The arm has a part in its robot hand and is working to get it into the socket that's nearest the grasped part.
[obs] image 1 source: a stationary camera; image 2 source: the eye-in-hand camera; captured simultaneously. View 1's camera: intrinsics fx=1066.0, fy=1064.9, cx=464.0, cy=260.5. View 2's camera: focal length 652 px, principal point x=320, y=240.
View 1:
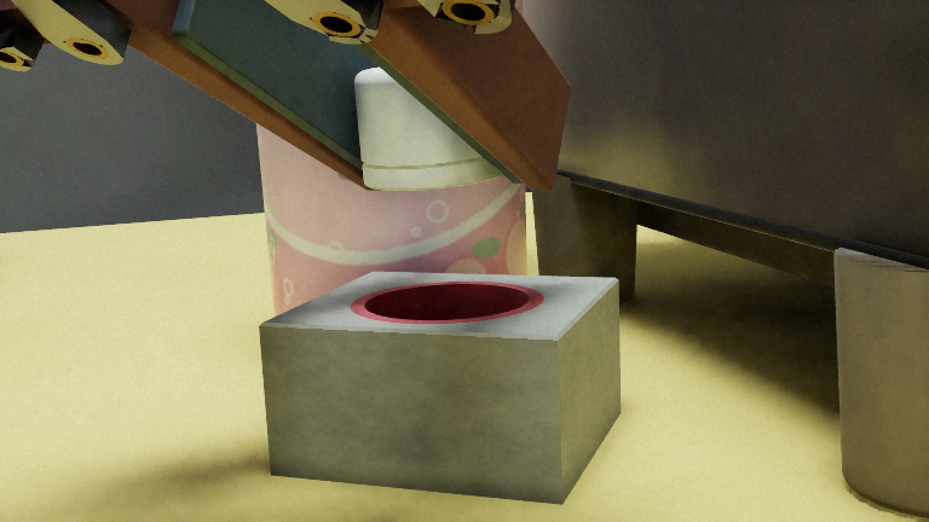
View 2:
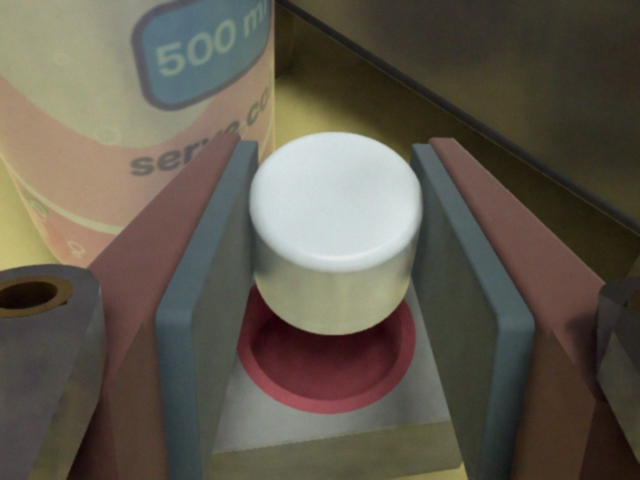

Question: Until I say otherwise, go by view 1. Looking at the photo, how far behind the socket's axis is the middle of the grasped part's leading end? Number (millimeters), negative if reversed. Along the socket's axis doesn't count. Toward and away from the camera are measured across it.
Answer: -2
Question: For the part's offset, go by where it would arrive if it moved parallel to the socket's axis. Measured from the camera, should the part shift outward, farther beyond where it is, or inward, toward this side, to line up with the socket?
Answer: Outward
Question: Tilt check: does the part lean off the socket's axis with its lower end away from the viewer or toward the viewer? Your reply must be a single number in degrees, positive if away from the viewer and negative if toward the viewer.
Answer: 3
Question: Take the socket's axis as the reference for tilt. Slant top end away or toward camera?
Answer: away
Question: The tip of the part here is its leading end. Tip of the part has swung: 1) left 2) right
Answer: 2
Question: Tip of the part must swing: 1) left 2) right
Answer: 1
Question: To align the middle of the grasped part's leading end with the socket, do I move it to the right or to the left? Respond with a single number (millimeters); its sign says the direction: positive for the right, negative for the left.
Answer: 1
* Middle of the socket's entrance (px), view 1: x=447, y=300
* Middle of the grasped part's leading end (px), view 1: x=437, y=177
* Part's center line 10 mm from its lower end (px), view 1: x=431, y=121
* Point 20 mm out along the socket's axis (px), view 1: x=442, y=194
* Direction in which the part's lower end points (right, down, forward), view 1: [0.10, 0.97, 0.23]
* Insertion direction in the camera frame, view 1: [0.04, 0.98, 0.18]
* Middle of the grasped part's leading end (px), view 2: x=332, y=265
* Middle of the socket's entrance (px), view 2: x=325, y=328
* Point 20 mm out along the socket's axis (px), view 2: x=330, y=268
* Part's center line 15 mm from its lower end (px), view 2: x=335, y=212
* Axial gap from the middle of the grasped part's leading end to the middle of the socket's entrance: 23 mm
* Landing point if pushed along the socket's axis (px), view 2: x=326, y=336
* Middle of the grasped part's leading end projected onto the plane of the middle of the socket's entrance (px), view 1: x=443, y=302
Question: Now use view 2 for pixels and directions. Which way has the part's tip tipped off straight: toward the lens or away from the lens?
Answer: Away from the lens, by 4°.
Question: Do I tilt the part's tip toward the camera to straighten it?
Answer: Yes.
